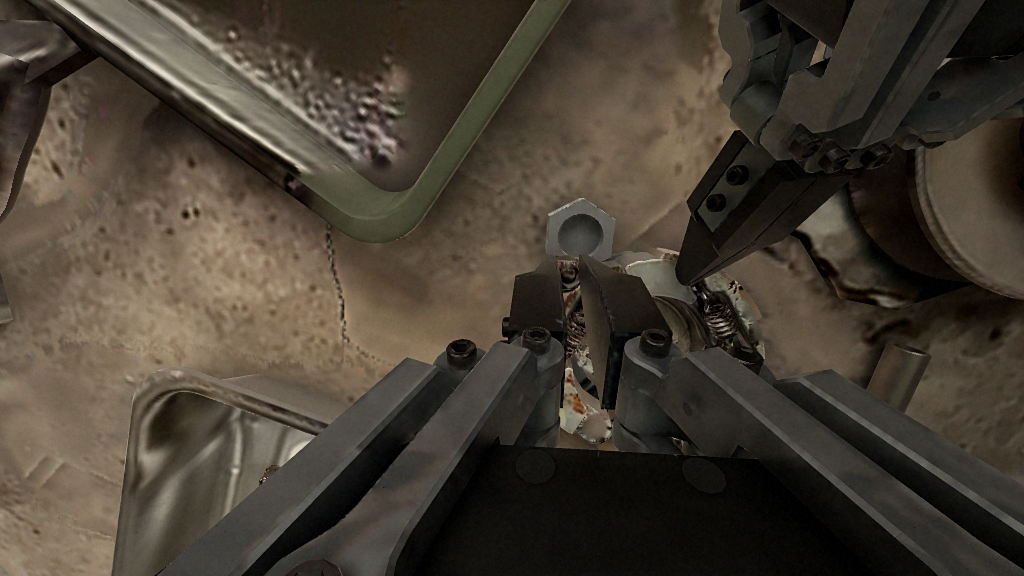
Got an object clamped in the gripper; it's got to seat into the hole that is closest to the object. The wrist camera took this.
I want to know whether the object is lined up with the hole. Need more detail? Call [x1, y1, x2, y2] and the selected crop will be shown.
[430, 190, 620, 380]
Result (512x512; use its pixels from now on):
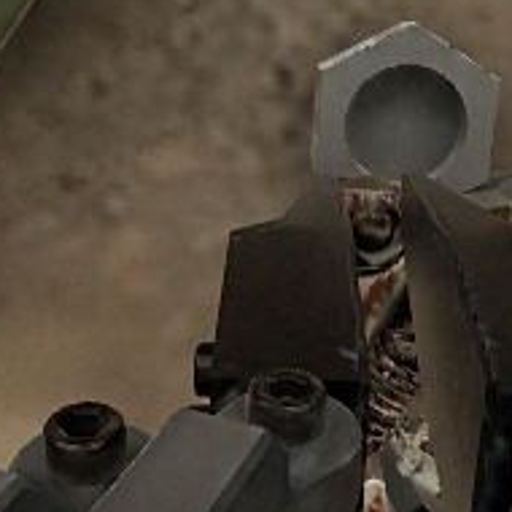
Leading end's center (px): [360, 225]
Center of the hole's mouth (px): [405, 126]
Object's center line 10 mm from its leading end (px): [372, 231]
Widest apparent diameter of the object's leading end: 106 px
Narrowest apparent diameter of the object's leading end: 103 px
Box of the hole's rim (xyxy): [344, 64, 467, 186]
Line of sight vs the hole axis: 9 degrees
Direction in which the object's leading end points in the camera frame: [-0.02, -0.12, 0.99]
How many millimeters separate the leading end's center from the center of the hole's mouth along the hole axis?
Hard to tell from nearly end-on: probably 14 to 31 mm. A side view would help.
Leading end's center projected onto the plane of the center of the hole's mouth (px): [351, 202]
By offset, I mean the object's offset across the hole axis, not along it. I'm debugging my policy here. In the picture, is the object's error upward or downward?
Downward
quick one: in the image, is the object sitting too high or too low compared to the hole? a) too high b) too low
b
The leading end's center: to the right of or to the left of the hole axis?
Left
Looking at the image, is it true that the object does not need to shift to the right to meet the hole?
No
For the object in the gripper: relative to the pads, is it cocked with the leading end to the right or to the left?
Left
